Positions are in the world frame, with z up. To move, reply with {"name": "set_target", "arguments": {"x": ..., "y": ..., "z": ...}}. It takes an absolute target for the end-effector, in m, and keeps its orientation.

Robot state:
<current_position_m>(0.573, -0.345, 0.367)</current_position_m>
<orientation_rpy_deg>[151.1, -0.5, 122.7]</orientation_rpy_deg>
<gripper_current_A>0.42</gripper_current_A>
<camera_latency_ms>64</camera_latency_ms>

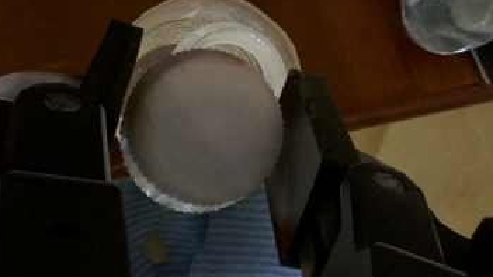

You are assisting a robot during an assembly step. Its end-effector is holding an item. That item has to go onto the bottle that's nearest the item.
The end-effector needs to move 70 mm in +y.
{"name": "set_target", "arguments": {"x": 0.573, "y": -0.275, "z": 0.367}}
